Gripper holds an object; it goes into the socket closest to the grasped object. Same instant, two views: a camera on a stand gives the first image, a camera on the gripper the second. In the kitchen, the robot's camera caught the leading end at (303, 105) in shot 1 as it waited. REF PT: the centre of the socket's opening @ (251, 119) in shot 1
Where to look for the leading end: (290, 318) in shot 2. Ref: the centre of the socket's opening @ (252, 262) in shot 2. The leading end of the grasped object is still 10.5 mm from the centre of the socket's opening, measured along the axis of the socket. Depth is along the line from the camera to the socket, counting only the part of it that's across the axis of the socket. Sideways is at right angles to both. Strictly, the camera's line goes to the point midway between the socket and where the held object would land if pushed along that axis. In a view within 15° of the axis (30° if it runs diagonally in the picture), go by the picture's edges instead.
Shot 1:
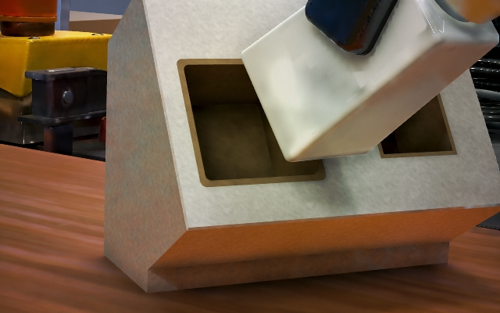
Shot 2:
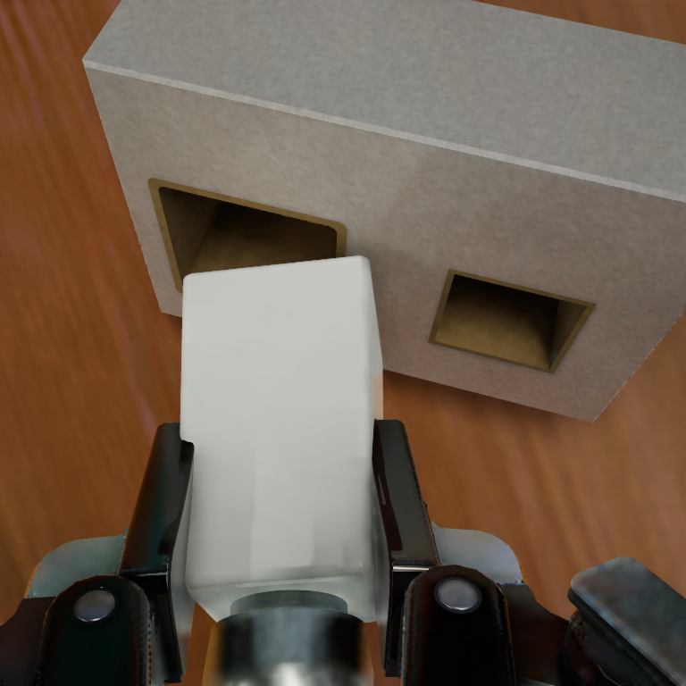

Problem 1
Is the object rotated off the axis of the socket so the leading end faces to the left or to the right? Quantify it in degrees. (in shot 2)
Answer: left, 15.0°
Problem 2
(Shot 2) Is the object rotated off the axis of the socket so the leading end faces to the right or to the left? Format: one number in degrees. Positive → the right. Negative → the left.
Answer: -15.0
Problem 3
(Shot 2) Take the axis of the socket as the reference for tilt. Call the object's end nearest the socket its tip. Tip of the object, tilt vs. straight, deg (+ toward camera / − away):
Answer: -9.4°
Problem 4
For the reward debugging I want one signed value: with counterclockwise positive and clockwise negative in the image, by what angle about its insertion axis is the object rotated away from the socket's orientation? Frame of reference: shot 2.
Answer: 9.8°
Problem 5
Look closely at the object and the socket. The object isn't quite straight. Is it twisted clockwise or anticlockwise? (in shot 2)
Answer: anticlockwise
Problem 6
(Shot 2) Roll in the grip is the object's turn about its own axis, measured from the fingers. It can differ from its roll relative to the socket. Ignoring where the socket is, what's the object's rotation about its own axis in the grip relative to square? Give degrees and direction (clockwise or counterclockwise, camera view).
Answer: 9.2° counterclockwise
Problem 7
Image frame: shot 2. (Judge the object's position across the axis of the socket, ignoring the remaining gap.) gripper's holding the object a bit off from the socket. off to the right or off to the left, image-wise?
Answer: to the right
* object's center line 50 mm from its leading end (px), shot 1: (427, 8)
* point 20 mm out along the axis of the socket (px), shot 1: (279, 89)
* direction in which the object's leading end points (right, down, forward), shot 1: [-0.60, 0.47, 0.65]
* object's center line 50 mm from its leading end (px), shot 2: (289, 559)
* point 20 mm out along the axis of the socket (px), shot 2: (219, 341)
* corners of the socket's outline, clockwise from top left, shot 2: (156, 185), (337, 228), (331, 327), (183, 290)
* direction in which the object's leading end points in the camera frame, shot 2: [-0.04, -0.82, 0.58]
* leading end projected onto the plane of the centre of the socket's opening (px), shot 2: (305, 277)
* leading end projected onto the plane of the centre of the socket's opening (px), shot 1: (288, 120)
